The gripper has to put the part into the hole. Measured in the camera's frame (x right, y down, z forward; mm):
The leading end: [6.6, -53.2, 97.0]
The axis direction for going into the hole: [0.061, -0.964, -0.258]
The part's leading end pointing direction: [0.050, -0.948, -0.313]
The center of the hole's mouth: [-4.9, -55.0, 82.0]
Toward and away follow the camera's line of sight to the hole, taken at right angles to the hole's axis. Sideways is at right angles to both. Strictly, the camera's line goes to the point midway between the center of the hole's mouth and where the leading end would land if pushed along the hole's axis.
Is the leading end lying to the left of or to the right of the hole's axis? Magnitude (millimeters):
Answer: right, 12.0 mm
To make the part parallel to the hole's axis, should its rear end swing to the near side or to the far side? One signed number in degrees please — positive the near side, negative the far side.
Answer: +3
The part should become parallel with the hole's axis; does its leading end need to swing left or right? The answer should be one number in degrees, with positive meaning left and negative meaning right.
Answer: -1
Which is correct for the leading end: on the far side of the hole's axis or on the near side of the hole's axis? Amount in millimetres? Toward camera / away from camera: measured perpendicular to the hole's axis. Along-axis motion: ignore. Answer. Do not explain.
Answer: far side, 14.0 mm
